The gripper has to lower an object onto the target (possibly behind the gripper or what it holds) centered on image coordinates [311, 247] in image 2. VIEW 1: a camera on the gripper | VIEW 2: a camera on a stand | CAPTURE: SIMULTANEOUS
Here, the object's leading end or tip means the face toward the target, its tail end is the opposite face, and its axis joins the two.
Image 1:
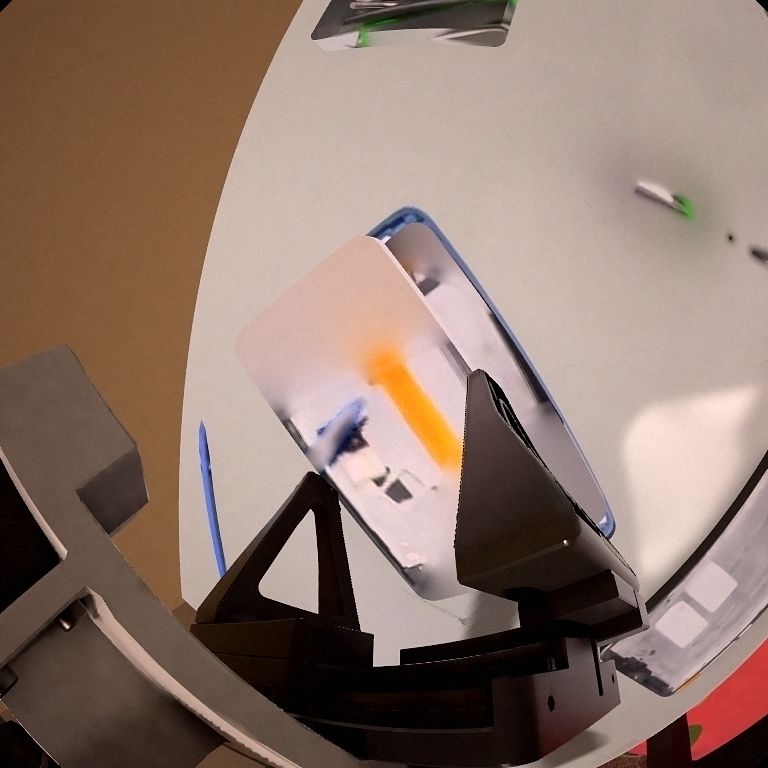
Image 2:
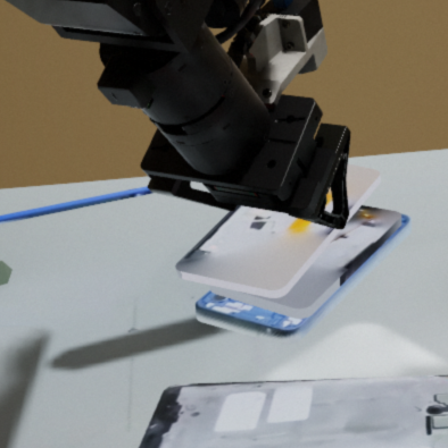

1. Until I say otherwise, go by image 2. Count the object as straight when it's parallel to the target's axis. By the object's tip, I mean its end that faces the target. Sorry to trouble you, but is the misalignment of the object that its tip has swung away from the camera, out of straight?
Yes
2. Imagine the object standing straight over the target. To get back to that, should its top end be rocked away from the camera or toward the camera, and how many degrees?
Away from the camera, 6 degrees.
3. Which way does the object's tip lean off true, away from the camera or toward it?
Away
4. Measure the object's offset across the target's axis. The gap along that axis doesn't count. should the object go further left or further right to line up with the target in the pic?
further right
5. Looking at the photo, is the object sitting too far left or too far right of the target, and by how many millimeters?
Too far left, 16.0 mm
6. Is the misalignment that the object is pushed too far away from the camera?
Yes
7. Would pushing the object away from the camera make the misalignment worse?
Yes
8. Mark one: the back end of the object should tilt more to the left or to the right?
right
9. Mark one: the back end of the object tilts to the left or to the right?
left
